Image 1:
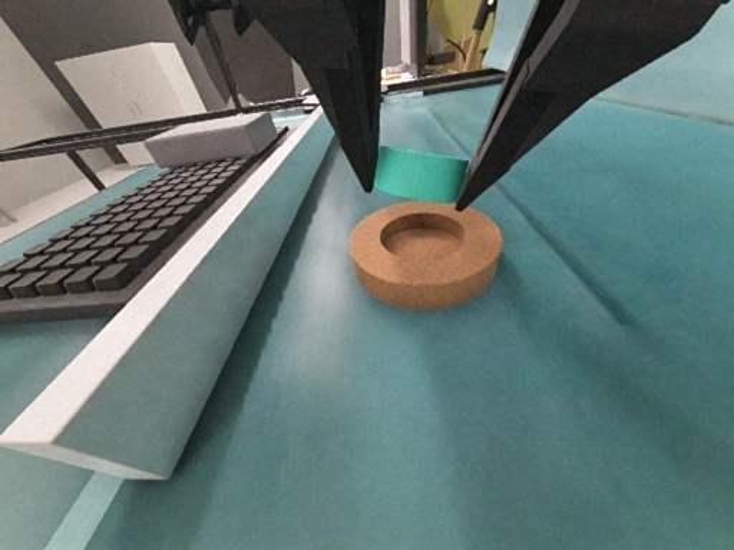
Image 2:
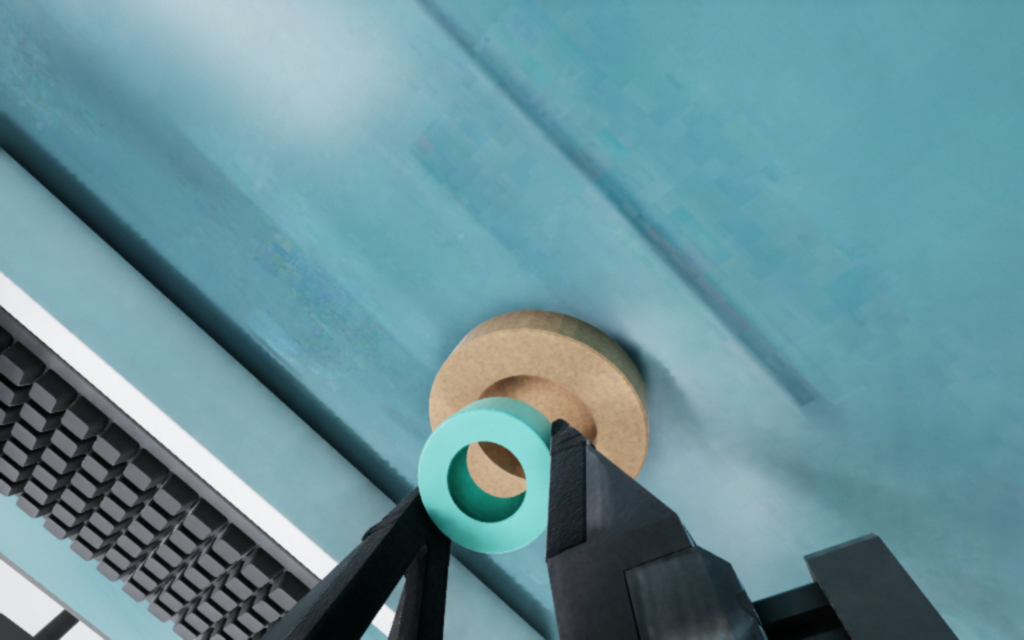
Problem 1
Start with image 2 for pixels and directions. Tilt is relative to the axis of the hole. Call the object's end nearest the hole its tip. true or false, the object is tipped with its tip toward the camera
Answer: false
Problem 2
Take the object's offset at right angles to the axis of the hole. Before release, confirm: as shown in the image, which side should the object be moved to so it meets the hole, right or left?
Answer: Right
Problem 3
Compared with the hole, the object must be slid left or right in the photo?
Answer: Right
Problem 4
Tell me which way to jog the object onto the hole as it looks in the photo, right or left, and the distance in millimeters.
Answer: Right, 6 millimeters
